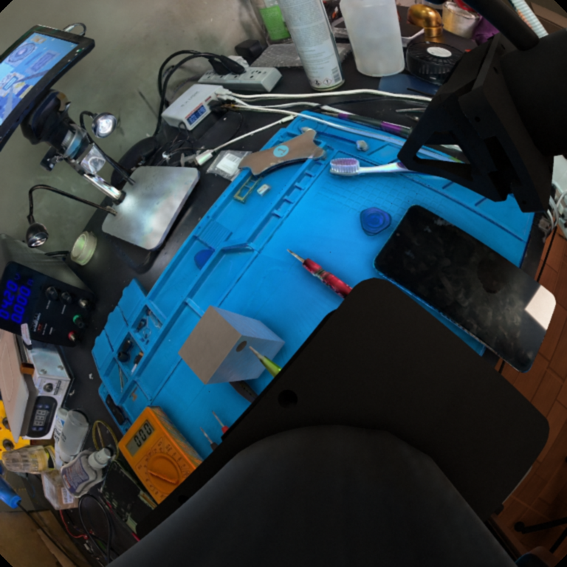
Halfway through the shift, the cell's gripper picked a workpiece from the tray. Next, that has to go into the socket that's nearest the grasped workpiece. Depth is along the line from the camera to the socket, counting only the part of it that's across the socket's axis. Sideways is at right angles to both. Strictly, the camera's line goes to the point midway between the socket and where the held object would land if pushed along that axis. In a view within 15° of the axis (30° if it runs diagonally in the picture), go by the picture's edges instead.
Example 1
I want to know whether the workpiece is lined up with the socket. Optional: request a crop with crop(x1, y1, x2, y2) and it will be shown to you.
crop(220, 310, 320, 410)
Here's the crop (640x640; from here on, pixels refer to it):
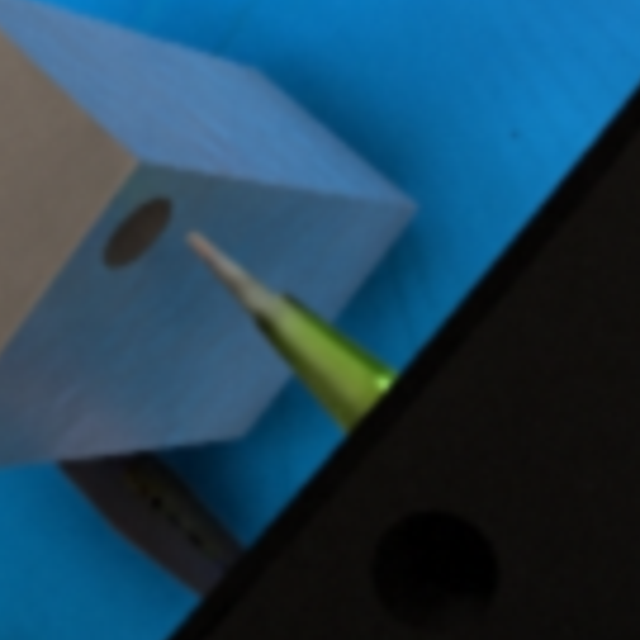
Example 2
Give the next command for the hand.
Shift the workpiece 3.2 mm toward the bottom of the picture and 2.5 mm nearer to the camera. Then guide it straight in.
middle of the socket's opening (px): [138, 233]
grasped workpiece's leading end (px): [190, 235]
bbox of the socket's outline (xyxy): [103, 197, 172, 268]
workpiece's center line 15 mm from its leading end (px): [300, 339]
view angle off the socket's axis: 66°
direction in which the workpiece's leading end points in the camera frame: [-0.72, -0.55, 0.42]
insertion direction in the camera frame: [-0.73, -0.53, 0.43]
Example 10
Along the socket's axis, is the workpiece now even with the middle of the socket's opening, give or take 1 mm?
no
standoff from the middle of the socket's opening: 3.0 mm
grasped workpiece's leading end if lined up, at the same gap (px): [159, 253]
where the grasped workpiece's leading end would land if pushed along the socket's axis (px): [168, 216]
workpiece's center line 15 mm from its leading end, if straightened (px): [302, 337]
